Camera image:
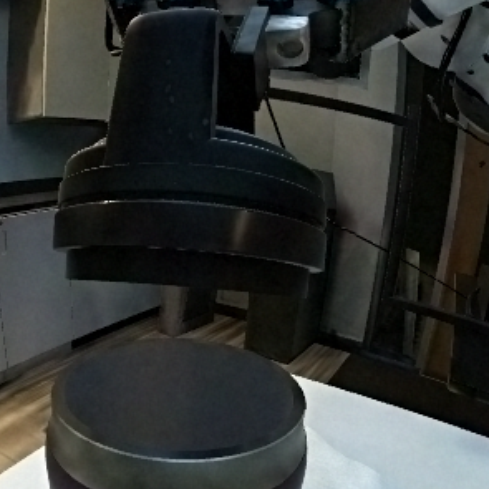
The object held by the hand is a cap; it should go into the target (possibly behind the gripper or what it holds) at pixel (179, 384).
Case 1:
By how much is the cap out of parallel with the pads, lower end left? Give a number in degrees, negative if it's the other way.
-3
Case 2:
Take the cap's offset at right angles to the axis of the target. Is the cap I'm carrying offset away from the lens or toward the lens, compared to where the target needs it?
It's offset away from the lens.
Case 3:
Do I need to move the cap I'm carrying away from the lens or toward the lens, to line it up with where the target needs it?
I need to move it toward the lens.
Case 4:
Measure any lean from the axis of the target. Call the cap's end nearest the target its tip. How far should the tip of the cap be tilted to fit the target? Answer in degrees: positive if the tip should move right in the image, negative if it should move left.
+2°
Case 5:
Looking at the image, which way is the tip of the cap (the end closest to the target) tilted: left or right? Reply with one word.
left
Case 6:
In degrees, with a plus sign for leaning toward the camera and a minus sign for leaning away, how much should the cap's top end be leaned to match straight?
+14°
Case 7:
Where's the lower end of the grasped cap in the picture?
[186, 285]
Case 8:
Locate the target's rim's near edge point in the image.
[175, 451]
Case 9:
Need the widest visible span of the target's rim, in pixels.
230 px
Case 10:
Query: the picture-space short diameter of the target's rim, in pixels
109 px
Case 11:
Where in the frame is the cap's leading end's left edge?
[68, 278]
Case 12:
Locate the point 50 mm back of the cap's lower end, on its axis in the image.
[199, 122]
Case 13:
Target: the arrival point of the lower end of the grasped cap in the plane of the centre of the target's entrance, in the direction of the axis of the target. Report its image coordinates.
[181, 376]
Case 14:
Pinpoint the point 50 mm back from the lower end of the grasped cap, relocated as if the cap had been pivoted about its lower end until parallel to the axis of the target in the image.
[193, 112]
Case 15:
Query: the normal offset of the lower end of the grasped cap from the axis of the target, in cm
0.55 cm
